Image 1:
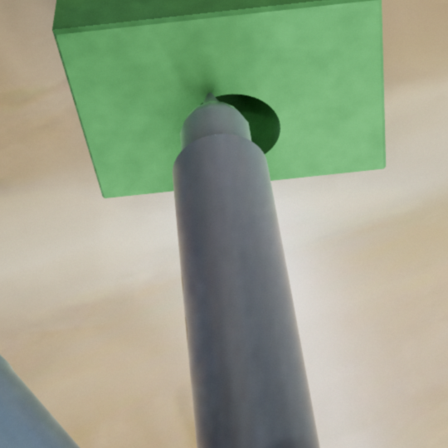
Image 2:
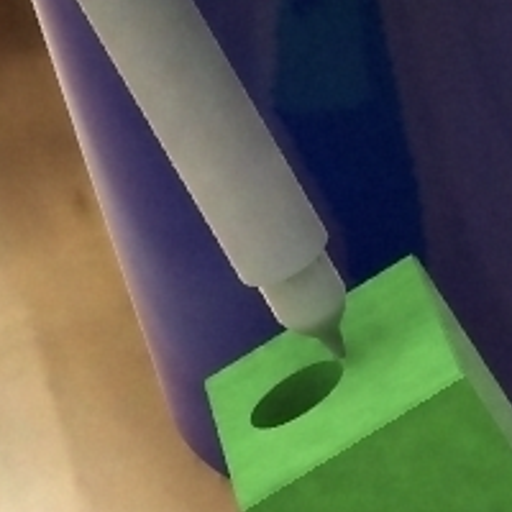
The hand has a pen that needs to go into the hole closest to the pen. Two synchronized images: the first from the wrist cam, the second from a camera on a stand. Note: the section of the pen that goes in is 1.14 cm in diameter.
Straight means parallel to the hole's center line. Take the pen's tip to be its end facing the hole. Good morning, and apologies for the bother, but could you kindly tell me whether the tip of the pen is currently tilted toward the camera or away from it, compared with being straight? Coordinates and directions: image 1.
Away

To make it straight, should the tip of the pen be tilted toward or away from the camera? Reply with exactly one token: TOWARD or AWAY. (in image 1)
TOWARD

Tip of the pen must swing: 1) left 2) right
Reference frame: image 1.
2

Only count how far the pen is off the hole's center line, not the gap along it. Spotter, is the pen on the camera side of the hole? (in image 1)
Yes

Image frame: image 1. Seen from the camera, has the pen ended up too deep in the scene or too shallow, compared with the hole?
Too shallow

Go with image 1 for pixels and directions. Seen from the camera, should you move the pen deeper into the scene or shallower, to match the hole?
Deeper

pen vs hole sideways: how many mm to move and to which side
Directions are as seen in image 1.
2.9 mm, right
